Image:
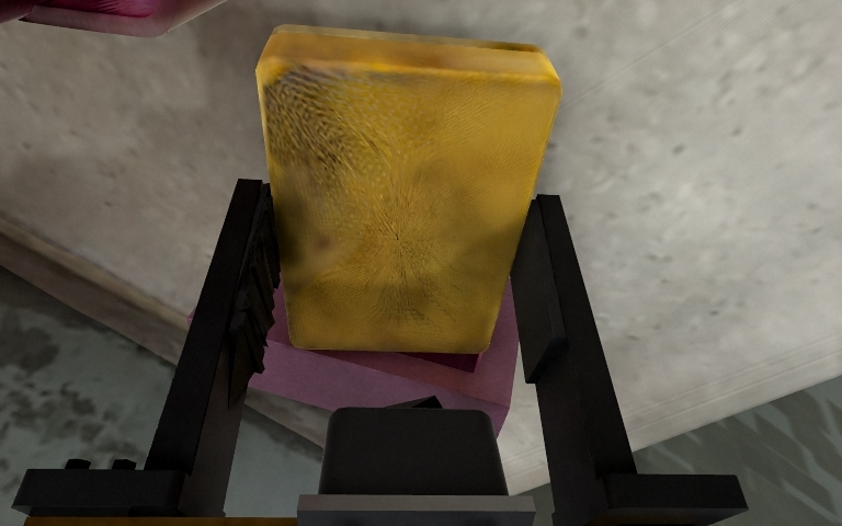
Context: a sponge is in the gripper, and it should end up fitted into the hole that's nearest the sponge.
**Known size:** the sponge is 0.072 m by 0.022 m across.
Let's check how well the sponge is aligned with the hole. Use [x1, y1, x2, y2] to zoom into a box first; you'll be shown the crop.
[190, 20, 690, 520]
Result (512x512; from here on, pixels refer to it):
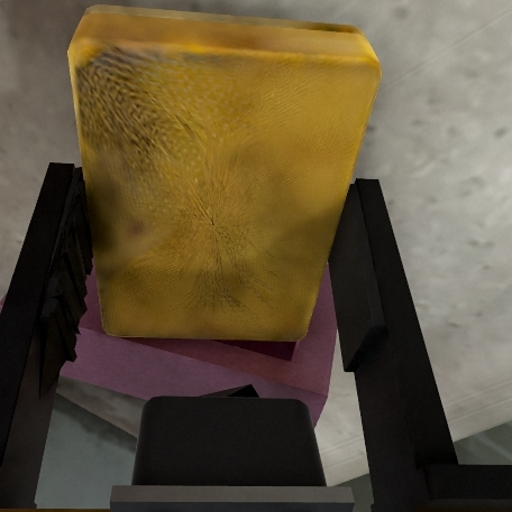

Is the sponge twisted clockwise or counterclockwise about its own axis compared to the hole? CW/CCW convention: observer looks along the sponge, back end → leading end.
counterclockwise

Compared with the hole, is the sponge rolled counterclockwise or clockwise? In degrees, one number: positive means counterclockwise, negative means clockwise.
16

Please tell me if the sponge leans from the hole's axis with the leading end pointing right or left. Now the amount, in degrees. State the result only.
1° right

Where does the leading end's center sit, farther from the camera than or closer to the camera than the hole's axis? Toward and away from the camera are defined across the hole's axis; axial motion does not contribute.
closer

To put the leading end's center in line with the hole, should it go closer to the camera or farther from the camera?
farther

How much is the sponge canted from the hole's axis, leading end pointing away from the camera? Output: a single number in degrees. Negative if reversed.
0

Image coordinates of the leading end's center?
(205, 317)

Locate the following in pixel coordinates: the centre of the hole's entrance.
(205, 312)

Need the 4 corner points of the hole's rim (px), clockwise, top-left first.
(126, 268), (304, 315), (295, 362), (102, 310)

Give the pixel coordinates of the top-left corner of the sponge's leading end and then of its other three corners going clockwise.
(114, 291), (295, 298), (302, 343), (105, 338)

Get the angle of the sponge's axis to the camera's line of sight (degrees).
40

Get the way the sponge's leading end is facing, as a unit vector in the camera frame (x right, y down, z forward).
[-0.09, 0.73, 0.68]

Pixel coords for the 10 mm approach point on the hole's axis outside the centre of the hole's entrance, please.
(207, 295)

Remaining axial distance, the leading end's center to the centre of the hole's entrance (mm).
1.3 mm

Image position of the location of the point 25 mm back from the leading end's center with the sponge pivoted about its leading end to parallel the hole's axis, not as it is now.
(210, 270)

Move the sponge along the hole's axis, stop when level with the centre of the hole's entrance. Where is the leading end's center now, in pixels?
(205, 319)
